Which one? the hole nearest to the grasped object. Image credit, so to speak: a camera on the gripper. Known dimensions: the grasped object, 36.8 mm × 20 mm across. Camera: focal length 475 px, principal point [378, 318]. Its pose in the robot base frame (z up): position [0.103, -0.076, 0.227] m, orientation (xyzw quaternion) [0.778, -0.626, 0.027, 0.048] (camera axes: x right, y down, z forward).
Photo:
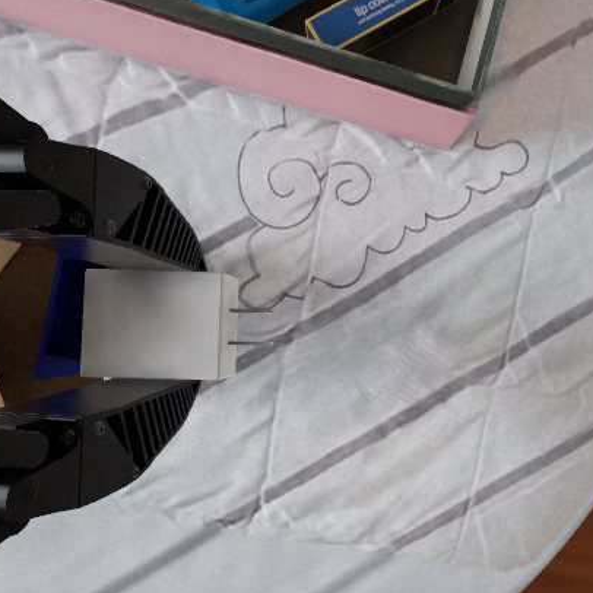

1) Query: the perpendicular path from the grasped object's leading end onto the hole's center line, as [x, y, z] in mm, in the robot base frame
[1.8, 0.1, 0.3]
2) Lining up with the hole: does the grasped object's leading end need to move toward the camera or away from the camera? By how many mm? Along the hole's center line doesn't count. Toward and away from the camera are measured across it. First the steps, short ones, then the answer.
Leading end at [97, 323], hole at [76, 313]
Gap along the axis ≈ 8.8 mm
Pushed straight in, it lands at [75, 318]
Its miss has a component of 1.3 px away from the camera
Scale that way ≈ 2.03 px/mm
Offset = 1.3 / 2.03 = 0.6 mm
Answer: 0.6 mm toward
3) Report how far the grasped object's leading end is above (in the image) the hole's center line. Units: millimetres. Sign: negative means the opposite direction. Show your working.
Leading end at [97, 323], hole at [76, 313]
Gap along the axis ≈ 8.8 mm
Pushed straight in, it lands at [75, 318]
Its miss has a component of 5.0 px down in the image
Scale that way ≈ 2.82 px/mm
Offset = 5.0 / 2.82 = 1.8 mm
Answer: -1.8
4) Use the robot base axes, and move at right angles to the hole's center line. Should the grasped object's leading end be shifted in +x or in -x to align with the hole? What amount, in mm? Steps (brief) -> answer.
Move down in the image ≈ -1.8 mm, along [-0.99, 0.04, 0.16]
Move away from the camera ≈ -0.6 mm, along [-0.16, -0.22, -0.96]
x: -1.8 × -0.99 + -0.6 × -0.16 = 1.9 mm
Answer: 1.9 mm +x
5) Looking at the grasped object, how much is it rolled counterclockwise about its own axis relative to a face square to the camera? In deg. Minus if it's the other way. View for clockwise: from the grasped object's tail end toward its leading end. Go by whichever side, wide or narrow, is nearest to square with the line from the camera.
-1
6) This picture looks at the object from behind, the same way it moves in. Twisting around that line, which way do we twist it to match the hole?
Counterclockwise.
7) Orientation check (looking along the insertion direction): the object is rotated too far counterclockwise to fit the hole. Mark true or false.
False
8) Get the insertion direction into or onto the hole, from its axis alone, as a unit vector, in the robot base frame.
[0.00, 0.97, -0.23]
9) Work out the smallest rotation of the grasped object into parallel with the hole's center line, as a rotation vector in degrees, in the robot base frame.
[-8, -2, -11]
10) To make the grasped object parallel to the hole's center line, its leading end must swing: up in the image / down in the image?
up
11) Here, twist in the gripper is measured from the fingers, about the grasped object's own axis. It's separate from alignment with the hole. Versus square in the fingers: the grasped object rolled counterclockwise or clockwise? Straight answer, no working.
clockwise
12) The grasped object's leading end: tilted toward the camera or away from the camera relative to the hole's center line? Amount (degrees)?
6° toward
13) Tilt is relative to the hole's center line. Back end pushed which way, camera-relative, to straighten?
Toward the camera.
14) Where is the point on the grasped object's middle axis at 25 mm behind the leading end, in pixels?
[168, 325]
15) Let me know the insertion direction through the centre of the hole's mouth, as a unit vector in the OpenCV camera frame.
[-0.97, -0.21, 0.12]
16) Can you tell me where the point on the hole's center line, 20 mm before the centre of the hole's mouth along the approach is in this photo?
[126, 325]
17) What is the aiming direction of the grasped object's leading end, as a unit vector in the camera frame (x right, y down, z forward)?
[-1.00, -0.02, -0.02]
